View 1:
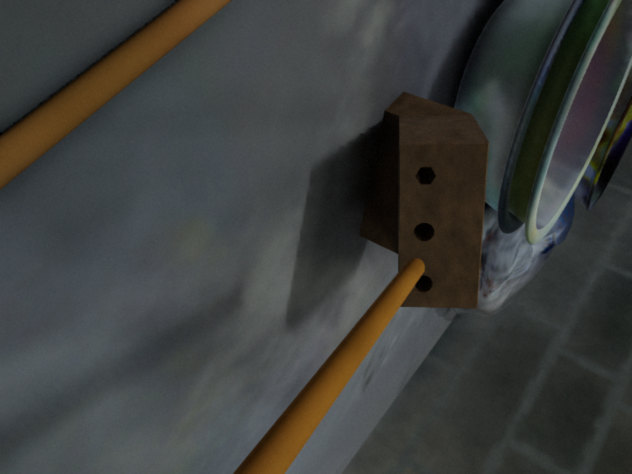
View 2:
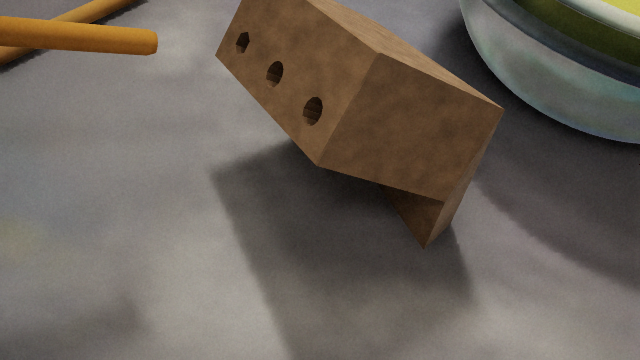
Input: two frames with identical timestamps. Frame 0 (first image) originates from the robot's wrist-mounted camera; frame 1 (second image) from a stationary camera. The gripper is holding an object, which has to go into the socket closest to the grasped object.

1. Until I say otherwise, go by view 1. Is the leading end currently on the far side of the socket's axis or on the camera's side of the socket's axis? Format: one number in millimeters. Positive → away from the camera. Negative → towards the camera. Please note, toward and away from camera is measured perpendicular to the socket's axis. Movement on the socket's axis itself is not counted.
-3.0
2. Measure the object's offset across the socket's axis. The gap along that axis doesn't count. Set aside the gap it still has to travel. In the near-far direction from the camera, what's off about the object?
It's too near the camera.
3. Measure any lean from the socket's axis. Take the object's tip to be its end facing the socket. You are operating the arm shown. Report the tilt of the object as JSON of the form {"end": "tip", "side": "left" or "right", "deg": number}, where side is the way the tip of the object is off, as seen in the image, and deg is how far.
{"end": "tip", "side": "right", "deg": 16}
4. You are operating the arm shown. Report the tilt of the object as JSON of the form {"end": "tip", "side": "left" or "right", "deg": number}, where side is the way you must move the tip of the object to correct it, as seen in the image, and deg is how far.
{"end": "tip", "side": "left", "deg": 16}
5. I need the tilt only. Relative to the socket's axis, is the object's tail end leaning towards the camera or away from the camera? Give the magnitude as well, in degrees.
Towards, 6°
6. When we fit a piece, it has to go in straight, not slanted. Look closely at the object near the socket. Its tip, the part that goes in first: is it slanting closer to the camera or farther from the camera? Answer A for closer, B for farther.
B
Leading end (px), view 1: [416, 265]
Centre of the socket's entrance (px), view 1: [424, 232]
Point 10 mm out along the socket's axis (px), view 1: [425, 242]
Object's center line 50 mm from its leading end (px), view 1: [365, 332]
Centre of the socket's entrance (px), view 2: [274, 74]
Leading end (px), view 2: [155, 43]
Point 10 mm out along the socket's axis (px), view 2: [245, 63]
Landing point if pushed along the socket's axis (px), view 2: [264, 82]
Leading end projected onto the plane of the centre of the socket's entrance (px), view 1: [414, 225]
